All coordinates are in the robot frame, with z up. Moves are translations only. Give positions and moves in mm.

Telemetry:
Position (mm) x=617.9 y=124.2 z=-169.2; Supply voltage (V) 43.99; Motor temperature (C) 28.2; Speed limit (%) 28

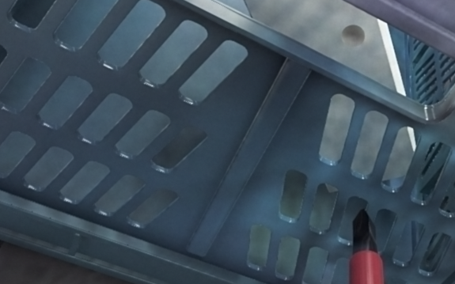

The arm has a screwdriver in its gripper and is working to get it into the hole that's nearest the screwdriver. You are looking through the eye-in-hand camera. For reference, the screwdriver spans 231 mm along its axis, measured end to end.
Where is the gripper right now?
x=617.9 y=124.2 z=-169.2
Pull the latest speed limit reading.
28%
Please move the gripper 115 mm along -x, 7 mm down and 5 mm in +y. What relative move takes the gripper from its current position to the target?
x=-115.0 y=5.0 z=-7.0
